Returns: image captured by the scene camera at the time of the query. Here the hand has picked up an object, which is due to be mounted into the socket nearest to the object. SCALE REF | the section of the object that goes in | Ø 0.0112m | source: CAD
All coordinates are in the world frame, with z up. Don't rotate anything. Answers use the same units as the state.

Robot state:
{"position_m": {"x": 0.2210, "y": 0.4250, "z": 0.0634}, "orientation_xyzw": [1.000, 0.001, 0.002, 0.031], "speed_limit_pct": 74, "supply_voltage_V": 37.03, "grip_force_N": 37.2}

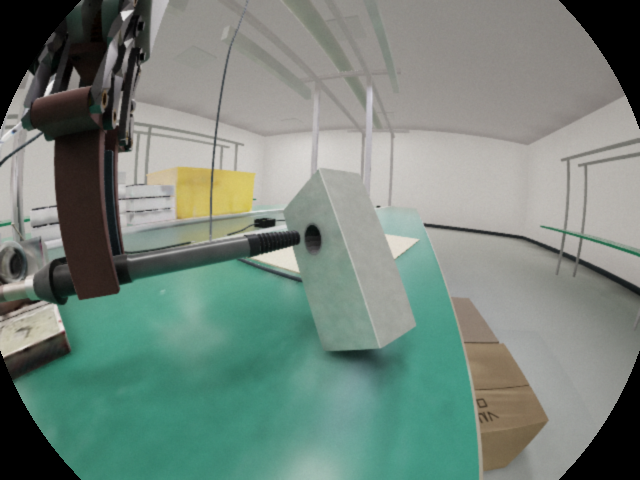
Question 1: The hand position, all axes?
{"x": 0.2210, "y": 0.4250, "z": 0.0634}
